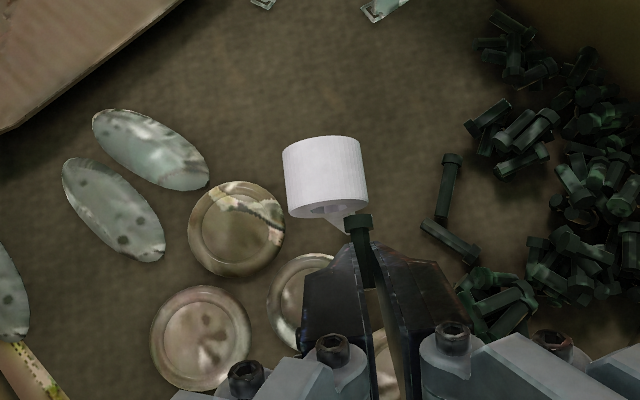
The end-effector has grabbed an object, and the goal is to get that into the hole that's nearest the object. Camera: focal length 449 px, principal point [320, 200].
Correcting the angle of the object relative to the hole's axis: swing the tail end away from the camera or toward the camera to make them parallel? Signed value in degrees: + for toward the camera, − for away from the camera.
-2
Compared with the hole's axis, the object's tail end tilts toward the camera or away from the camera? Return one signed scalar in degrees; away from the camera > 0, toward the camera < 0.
-2
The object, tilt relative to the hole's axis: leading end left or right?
right
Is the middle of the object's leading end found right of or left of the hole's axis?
right
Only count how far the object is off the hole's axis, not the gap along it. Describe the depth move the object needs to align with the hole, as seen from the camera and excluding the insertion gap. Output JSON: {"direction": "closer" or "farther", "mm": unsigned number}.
{"direction": "farther", "mm": 2}
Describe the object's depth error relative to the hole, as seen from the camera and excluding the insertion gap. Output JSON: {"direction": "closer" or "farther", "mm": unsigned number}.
{"direction": "closer", "mm": 2}
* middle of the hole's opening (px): [328, 209]
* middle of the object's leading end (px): [357, 217]
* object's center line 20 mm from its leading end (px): [365, 284]
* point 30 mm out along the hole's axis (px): [342, 307]
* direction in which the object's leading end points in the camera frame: [-0.10, -0.96, 0.26]
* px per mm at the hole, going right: 3.2
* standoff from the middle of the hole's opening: 4 mm
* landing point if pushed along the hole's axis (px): [355, 203]
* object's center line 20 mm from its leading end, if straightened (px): [367, 283]
